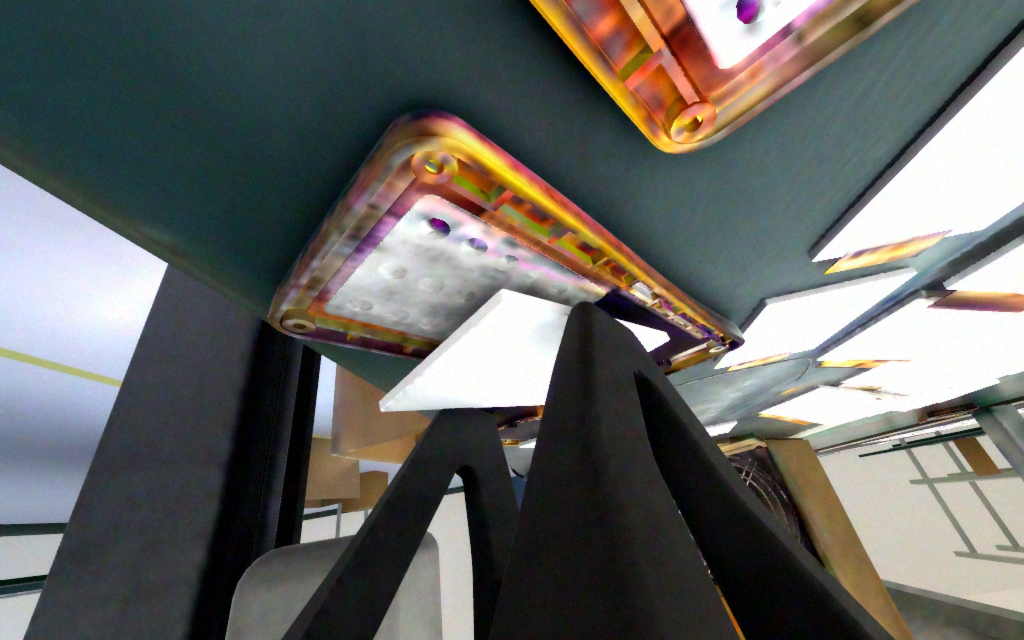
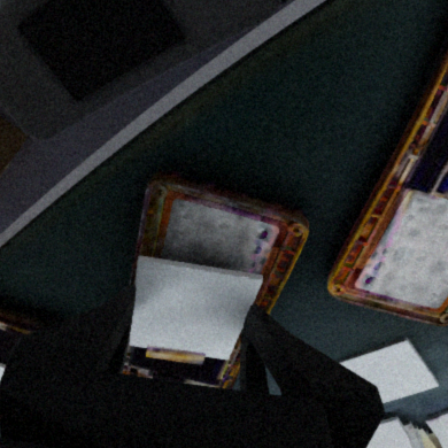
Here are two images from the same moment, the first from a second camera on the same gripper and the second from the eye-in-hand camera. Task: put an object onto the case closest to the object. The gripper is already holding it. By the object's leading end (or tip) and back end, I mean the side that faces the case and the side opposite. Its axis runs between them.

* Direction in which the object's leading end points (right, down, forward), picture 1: [-0.29, -0.84, 0.46]
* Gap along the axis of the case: 7.5 mm
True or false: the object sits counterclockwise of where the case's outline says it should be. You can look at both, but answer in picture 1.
True.
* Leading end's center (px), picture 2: (189, 311)
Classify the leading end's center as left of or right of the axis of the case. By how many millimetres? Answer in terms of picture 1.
Left, 8.5 mm
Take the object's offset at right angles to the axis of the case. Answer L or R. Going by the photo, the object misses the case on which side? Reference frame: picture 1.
L
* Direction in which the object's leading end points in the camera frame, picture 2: [0.07, -0.79, 0.61]
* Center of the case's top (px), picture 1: (567, 340)
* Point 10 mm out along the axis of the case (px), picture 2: (188, 336)
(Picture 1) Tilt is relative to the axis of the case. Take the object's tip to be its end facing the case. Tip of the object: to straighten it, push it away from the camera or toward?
Away
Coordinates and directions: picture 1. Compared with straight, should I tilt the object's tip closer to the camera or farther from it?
Farther from the camera.
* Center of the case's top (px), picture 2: (193, 315)
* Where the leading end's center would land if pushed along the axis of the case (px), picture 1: (531, 334)
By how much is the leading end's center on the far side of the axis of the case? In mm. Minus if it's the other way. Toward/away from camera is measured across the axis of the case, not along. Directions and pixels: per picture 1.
-7.8
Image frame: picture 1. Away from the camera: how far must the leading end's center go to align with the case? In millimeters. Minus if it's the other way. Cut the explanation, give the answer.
7.8
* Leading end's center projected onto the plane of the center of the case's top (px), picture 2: (192, 296)
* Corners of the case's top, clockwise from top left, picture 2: (143, 173), (316, 219), (224, 405), (112, 377)
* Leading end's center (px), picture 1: (536, 362)
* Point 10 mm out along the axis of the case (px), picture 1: (576, 376)
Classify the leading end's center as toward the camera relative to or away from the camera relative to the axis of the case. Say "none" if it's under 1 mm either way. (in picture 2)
Toward
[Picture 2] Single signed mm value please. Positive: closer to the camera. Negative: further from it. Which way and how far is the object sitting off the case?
11.4
